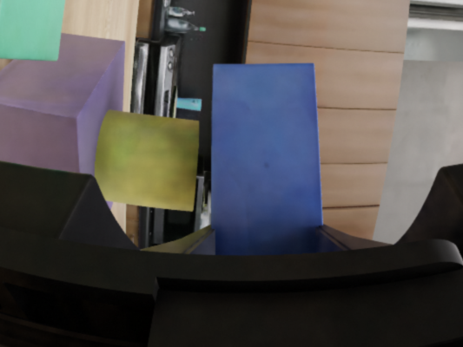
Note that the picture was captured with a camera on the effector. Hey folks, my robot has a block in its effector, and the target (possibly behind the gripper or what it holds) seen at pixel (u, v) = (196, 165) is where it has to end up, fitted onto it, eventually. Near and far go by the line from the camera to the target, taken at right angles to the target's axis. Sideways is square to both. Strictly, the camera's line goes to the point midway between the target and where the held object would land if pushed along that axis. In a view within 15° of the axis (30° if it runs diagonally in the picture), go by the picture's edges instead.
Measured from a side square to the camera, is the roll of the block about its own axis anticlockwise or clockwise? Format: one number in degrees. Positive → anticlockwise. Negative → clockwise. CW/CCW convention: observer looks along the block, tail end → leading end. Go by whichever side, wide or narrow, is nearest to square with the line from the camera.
-2
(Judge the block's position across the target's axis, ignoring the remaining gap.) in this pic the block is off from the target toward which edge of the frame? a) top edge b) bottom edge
b
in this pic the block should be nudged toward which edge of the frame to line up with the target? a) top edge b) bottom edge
a
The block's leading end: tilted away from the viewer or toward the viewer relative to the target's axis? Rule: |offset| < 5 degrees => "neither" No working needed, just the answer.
Away
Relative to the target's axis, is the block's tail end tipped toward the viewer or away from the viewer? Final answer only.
Toward
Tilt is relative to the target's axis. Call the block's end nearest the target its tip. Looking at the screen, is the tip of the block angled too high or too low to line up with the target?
Too low
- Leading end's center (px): (220, 172)
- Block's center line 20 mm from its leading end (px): (269, 172)
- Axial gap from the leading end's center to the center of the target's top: 10.2 mm
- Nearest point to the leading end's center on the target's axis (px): (221, 167)
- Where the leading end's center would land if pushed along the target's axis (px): (195, 170)
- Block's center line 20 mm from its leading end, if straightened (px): (268, 175)
